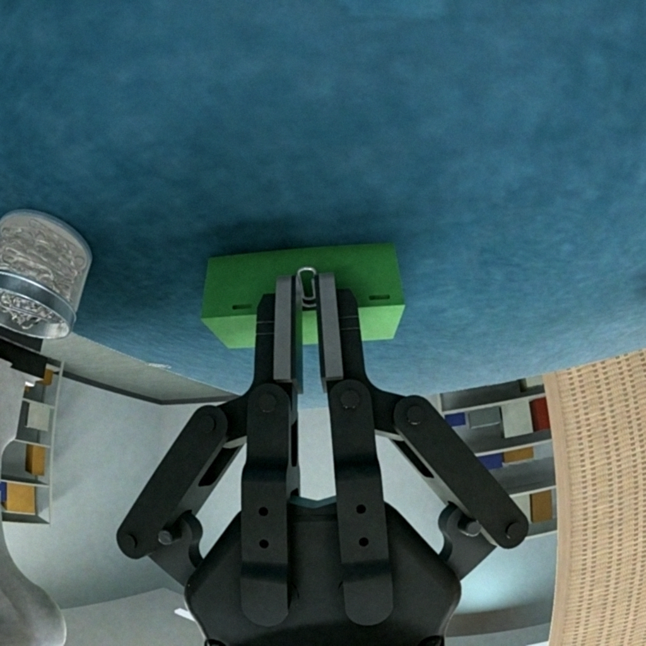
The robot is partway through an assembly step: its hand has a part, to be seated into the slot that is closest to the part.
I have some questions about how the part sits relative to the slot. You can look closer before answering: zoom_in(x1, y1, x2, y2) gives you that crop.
zoom_in(260, 250, 360, 350)
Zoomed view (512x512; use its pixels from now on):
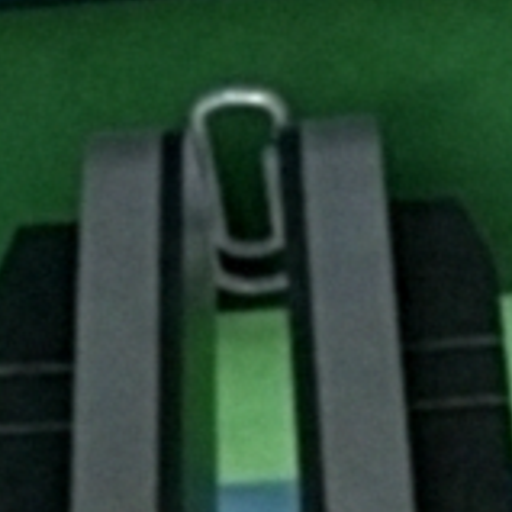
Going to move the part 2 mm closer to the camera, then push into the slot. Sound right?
Not yet. That move goes the wrong way. Move the part 2 mm farther from the camera. Then guide it straight in.
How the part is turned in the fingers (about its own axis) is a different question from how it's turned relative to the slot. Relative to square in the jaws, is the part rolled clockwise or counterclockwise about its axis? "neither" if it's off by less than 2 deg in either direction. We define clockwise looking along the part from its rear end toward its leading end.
neither
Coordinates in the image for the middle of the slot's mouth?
[253, 265]
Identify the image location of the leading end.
[259, 288]
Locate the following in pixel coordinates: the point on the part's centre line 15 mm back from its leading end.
[243, 195]
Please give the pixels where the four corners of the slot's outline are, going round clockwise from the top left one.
[200, 257], [307, 249], [308, 273], [200, 280]
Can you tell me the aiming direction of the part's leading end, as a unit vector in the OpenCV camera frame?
[0.04, 0.40, 0.92]
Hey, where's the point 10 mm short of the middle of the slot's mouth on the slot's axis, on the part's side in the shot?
[240, 204]
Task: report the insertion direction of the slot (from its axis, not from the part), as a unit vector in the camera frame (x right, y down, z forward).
[0.06, 0.39, 0.92]
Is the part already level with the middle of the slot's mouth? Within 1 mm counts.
yes
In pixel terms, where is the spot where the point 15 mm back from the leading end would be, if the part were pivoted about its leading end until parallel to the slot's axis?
[239, 196]
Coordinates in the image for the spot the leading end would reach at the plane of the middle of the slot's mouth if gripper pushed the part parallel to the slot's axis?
[259, 288]
